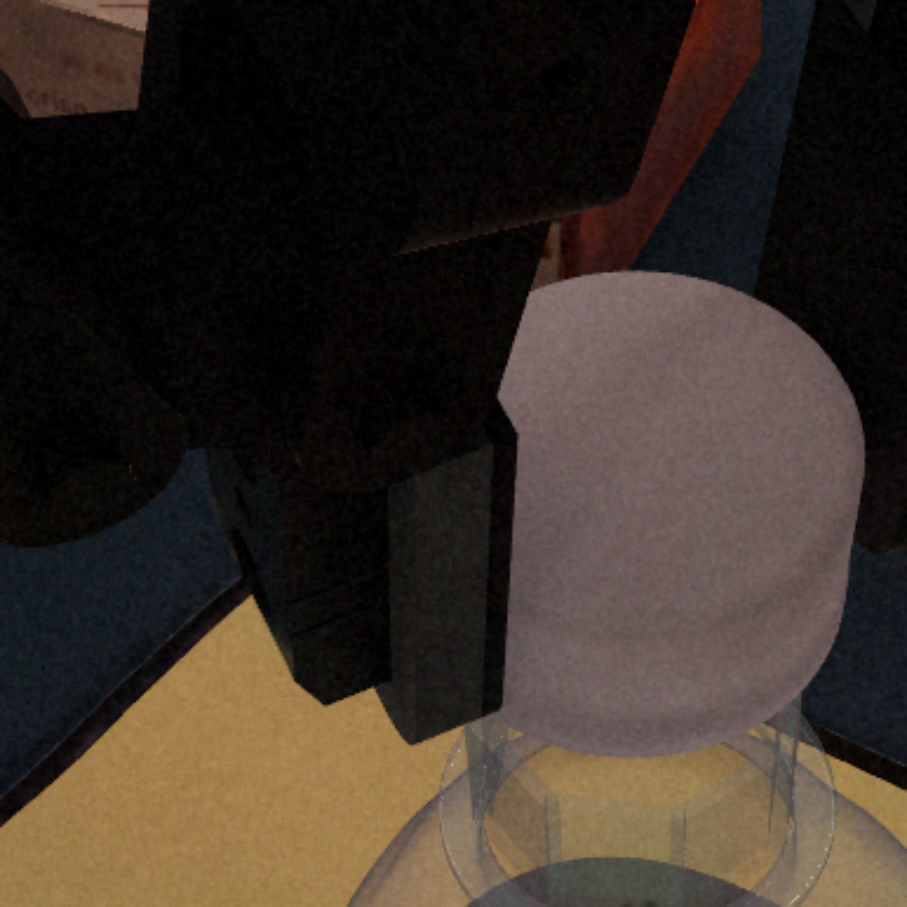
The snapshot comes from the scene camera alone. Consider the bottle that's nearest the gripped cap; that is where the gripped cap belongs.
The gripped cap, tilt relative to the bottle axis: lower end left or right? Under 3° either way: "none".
none
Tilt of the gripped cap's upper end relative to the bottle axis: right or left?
right
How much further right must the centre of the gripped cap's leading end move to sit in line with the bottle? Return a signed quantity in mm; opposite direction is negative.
1
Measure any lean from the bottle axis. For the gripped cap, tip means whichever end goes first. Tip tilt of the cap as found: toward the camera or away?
As found, the tip is tilted 4° away from the camera.
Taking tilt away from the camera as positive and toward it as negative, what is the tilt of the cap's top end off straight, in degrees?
-4°
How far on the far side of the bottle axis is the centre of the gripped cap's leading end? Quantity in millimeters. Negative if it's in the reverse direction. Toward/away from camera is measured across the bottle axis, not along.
4
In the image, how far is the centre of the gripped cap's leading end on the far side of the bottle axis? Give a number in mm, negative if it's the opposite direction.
4
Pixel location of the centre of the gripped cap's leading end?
(628, 579)
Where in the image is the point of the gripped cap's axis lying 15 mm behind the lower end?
(636, 451)
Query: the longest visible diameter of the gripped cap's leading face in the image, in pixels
429 px
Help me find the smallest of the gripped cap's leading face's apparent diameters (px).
344 px
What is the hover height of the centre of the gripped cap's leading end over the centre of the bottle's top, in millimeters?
7 mm
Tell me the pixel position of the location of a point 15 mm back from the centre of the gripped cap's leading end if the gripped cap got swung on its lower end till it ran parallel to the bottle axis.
(629, 439)
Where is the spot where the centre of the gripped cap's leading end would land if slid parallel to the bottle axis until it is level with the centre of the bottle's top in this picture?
(628, 637)
